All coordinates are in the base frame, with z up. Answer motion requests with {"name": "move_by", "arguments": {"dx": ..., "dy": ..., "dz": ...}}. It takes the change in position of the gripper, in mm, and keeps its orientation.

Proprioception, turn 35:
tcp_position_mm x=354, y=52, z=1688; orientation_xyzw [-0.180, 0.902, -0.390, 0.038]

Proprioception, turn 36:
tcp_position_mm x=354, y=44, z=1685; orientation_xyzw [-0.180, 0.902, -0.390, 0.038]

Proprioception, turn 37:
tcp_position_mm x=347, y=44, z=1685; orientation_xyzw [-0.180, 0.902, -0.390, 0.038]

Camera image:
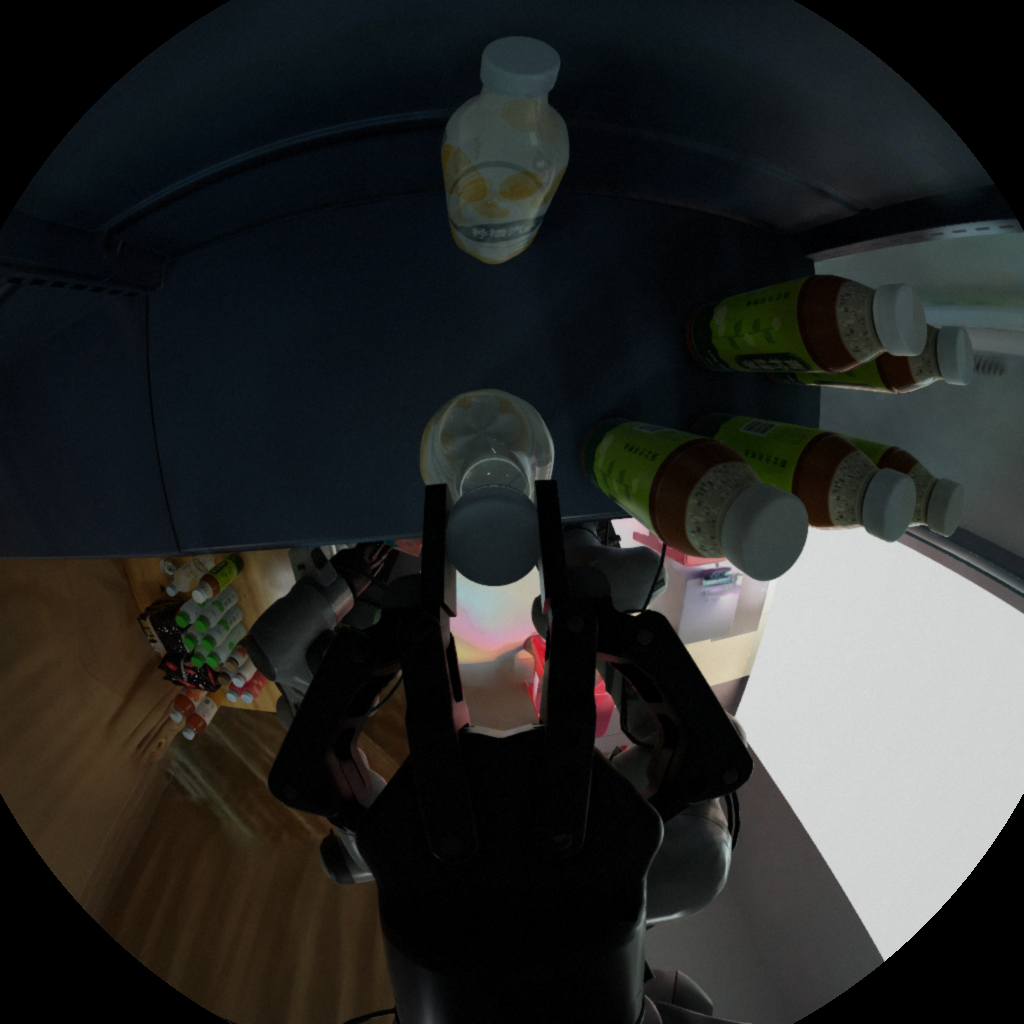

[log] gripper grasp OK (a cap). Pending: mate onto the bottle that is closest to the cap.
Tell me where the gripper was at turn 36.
x=354, y=44, z=1685
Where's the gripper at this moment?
x=347, y=44, z=1685
